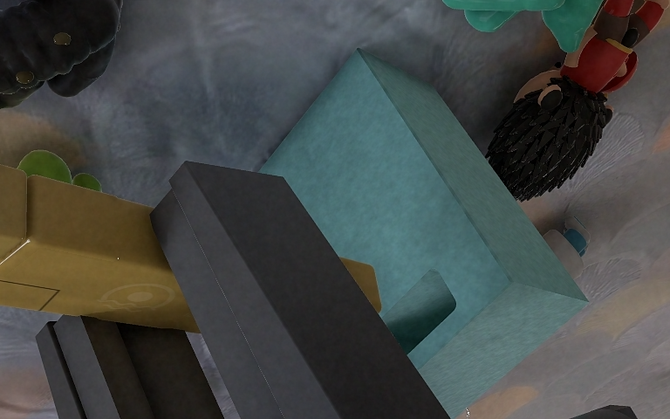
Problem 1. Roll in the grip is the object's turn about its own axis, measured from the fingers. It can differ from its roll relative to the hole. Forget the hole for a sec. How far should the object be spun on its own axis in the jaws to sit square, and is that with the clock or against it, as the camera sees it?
15 degrees against the clock
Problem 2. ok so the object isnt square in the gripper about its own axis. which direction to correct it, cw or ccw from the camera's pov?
ccw
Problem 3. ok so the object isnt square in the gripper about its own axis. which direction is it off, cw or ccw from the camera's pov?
cw
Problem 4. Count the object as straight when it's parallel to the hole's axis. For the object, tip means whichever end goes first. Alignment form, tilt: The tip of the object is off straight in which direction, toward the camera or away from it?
The tip is off straight by 2° away from the camera.
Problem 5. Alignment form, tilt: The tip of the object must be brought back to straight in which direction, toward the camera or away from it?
The tip must be brought back 2° toward the camera.
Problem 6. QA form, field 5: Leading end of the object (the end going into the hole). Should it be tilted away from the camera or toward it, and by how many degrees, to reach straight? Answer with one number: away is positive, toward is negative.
-2°
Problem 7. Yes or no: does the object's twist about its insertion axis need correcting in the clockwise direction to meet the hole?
No
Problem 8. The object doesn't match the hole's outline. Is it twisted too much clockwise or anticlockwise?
clockwise
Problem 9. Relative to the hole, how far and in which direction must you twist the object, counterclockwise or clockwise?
Twist it 18° counterclockwise.
